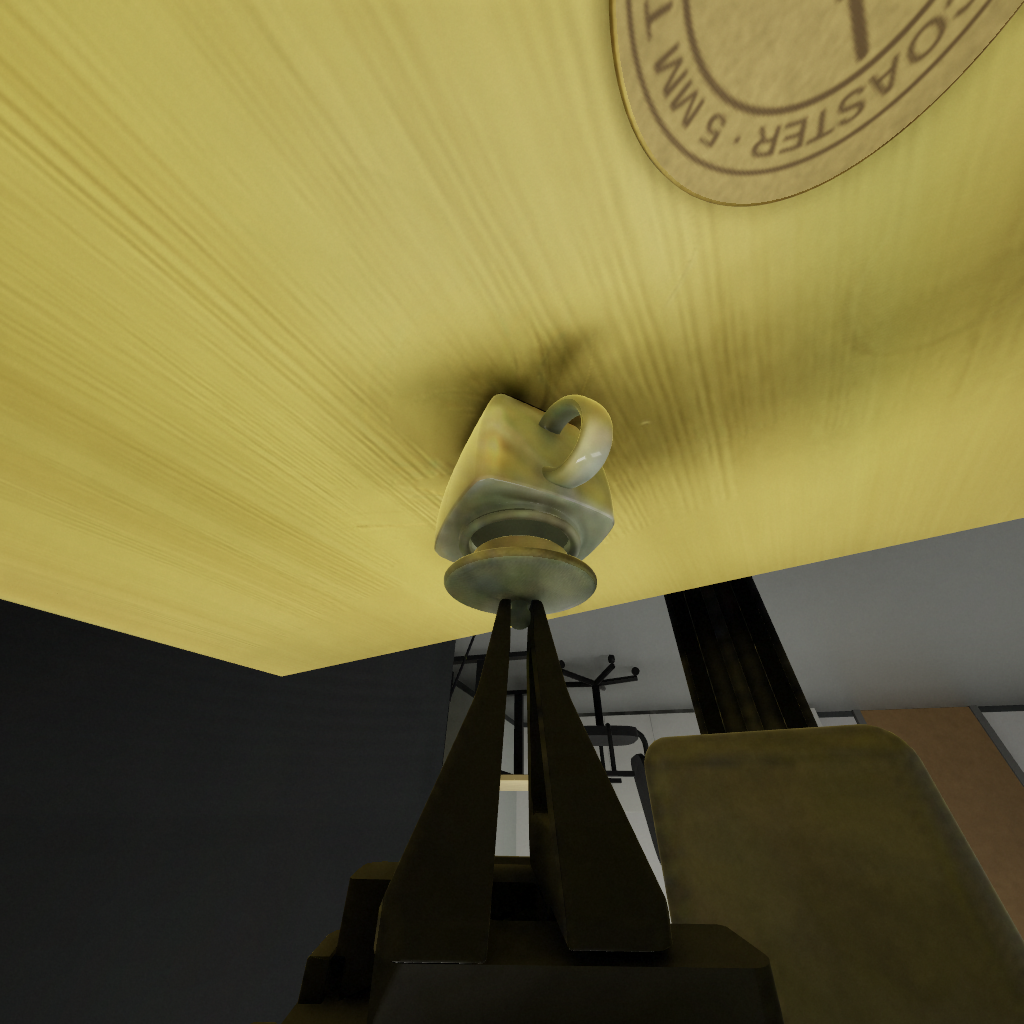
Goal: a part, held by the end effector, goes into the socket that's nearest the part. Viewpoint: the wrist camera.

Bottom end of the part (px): x=520, y=559
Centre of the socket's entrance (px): x=519, y=551
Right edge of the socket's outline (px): x=571, y=551
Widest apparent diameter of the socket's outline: 104 px
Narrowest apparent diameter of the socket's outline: 57 px
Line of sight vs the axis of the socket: 57°
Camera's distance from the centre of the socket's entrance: 14.8 cm
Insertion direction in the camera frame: [0.01, -0.78, 0.63]
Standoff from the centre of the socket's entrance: 5 mm
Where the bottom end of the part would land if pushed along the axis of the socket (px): x=520, y=549
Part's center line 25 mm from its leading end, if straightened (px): x=520, y=621
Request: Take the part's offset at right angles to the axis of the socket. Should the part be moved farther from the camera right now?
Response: Yes
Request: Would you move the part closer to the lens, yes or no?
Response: No
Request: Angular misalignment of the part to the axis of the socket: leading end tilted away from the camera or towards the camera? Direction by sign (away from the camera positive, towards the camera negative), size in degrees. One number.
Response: -4
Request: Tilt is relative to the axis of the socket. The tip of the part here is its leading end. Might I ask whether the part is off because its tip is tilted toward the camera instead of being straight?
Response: Yes
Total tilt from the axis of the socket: 4°
